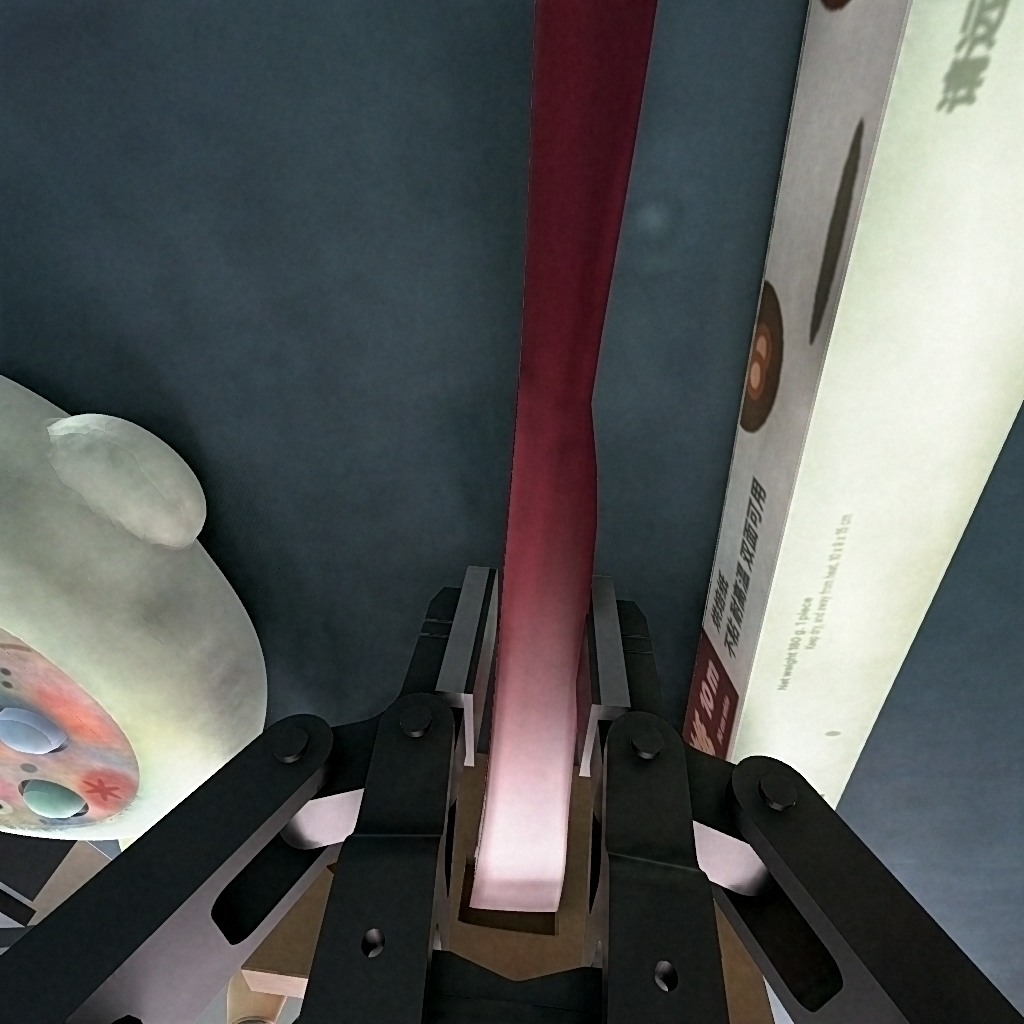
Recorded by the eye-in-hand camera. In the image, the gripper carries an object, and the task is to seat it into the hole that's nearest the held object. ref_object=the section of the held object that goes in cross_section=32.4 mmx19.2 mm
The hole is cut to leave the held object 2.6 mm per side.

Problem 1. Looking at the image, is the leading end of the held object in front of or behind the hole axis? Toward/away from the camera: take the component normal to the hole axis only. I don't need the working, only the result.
Behind

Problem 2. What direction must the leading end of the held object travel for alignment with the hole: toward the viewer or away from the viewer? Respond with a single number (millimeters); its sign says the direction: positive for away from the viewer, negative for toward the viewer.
-2

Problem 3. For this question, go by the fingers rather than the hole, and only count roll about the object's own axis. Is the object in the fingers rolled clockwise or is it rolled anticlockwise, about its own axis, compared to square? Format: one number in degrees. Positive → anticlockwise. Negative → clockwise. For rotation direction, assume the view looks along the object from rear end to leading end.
+3

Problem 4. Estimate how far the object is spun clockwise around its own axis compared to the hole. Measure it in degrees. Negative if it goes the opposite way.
-3

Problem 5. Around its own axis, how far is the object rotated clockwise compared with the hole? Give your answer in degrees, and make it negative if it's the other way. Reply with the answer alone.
-3

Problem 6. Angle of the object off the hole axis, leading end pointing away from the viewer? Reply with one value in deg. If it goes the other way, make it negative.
+1

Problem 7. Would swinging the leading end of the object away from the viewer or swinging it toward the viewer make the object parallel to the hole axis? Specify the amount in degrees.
1° toward

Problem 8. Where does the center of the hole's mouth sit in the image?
[510, 892]

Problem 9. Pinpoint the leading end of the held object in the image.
[513, 881]

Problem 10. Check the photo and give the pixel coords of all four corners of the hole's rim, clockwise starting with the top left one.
[466, 851], [559, 864], [558, 937], [456, 923]

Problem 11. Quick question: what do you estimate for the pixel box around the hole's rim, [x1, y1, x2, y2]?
[456, 851, 559, 937]

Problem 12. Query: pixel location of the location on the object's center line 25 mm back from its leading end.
[516, 850]

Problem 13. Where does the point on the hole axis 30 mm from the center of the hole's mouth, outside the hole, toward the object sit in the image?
[518, 854]

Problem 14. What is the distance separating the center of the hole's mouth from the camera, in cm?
24.8 cm

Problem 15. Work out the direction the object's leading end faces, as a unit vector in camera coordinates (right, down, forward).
[-0.04, 0.84, 0.55]

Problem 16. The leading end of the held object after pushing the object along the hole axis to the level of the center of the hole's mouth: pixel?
[512, 886]

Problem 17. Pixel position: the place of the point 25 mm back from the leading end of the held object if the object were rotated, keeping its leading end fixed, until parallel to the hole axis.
[520, 849]
